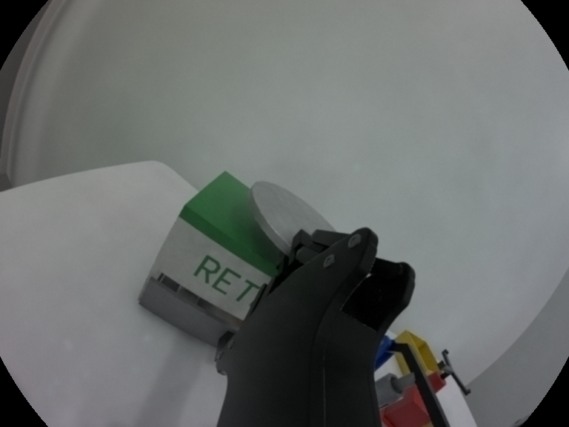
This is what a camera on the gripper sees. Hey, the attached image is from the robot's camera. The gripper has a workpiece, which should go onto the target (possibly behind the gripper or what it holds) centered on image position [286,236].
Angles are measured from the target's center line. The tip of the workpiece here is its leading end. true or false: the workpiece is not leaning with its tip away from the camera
false

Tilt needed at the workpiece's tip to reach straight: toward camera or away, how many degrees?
Toward, 4°

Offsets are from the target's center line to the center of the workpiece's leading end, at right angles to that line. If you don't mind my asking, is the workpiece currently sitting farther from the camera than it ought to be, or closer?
closer

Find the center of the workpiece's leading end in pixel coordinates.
x=304, y=230

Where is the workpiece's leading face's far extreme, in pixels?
x=314, y=217

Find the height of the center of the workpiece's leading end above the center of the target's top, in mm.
24.4

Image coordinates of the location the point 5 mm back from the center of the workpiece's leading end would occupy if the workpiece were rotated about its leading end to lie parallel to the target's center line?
x=308, y=225

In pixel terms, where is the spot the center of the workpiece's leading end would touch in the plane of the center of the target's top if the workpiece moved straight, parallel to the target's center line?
x=284, y=252
